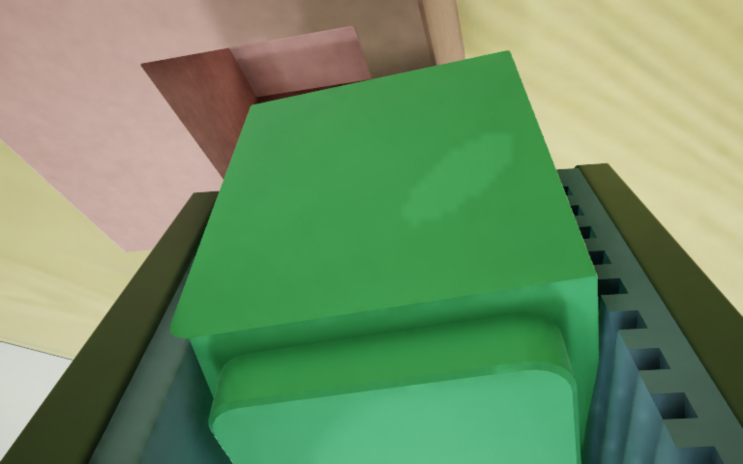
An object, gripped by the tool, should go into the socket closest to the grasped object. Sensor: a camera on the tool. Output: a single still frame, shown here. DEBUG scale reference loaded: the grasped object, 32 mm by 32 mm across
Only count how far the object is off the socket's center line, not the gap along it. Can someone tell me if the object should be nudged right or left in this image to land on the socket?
It should be nudged left.
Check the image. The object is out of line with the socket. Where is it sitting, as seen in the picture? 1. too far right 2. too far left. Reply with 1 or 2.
1
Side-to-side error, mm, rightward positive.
18.3 mm
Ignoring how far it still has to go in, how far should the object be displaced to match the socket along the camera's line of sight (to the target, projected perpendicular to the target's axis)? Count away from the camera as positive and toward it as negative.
+10.0 mm
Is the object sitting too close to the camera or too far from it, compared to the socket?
Too close
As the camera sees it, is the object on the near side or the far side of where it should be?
the near side
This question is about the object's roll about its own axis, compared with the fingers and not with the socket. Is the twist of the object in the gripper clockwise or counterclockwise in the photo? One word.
counterclockwise
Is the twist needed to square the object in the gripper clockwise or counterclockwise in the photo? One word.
clockwise
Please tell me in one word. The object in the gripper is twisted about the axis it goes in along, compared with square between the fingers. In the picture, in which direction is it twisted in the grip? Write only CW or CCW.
CCW
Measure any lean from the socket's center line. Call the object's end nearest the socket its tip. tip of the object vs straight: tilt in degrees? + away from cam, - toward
+18°
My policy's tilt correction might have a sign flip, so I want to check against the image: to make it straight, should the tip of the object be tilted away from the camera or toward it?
The tip should be tilted toward the camera.
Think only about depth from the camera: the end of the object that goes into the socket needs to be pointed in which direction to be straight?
Toward the camera
